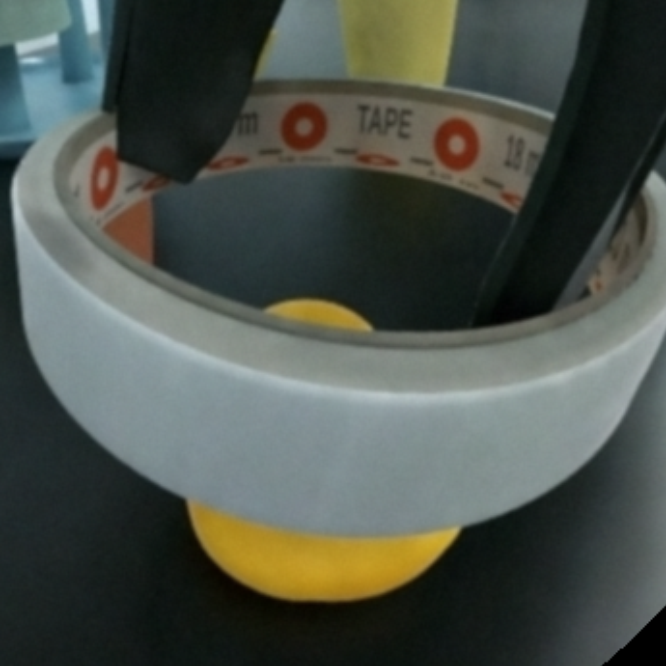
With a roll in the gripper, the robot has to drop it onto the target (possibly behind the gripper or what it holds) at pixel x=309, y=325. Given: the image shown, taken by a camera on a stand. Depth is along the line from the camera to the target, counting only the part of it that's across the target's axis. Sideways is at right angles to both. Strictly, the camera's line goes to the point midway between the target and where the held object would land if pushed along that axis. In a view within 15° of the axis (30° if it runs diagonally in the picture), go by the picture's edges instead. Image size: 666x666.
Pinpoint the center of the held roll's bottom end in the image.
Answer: (344, 266)
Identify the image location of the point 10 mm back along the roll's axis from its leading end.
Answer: (354, 203)
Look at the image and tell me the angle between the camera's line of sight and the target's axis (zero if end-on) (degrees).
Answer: 49
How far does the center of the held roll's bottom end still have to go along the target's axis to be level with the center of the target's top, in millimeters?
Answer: 6.7 mm
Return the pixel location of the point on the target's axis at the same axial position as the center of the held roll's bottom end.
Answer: (314, 288)
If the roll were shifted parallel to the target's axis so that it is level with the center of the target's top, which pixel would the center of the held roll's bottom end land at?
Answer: (339, 302)
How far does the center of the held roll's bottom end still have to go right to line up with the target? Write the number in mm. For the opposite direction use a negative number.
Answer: -4.0
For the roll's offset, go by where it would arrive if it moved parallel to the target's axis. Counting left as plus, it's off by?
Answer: -4.0 mm
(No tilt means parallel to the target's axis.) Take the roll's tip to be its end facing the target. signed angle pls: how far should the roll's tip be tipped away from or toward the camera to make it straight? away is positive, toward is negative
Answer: +4°
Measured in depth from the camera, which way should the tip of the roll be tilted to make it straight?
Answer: Away from the camera
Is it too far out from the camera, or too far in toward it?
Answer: Too far out from the camera, 5.8 mm.
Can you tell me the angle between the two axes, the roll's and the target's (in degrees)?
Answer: 5
